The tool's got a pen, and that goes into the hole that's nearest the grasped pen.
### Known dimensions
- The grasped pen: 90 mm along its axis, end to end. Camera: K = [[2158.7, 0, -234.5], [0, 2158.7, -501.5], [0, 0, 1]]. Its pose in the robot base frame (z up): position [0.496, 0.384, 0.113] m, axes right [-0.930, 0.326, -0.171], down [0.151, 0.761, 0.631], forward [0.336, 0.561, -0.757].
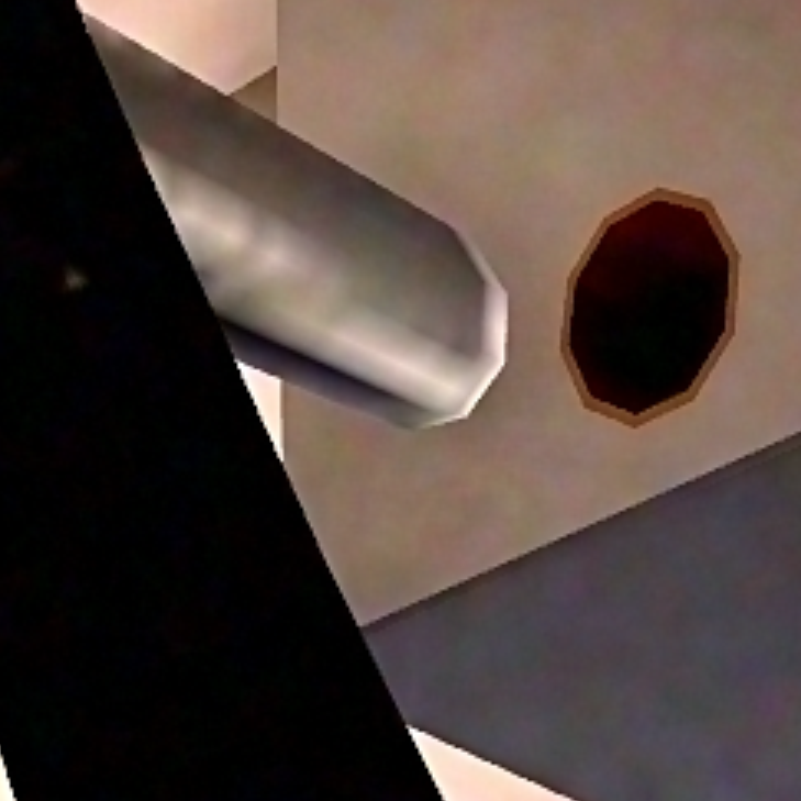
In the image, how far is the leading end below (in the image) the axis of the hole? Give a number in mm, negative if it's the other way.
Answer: 5.9
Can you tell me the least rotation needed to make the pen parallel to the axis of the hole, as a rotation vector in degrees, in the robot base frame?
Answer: [12, 10, 20]
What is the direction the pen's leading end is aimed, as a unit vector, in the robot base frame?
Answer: [-0.34, 0.90, -0.26]
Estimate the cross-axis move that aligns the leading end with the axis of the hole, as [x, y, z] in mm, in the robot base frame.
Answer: [-0.8, -0.7, -6.7]
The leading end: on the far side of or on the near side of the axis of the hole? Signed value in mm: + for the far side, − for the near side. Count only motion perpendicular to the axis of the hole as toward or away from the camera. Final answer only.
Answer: -3.5
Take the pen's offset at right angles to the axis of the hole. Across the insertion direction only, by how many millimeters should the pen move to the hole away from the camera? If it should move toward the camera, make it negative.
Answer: +3.5 mm
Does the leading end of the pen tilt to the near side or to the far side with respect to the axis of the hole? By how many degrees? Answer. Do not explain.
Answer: 25 deg to the far side
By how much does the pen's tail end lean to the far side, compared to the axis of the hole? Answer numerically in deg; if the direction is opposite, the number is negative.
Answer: -25
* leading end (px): [412, 322]
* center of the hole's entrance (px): [646, 304]
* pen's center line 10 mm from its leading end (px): [303, 267]
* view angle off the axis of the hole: 50 deg
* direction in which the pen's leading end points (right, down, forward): [0.66, 0.47, 0.59]
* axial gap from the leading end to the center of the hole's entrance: 14.3 mm
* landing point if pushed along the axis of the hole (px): [648, 441]
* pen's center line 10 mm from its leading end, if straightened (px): [238, 235]
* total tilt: 25 deg
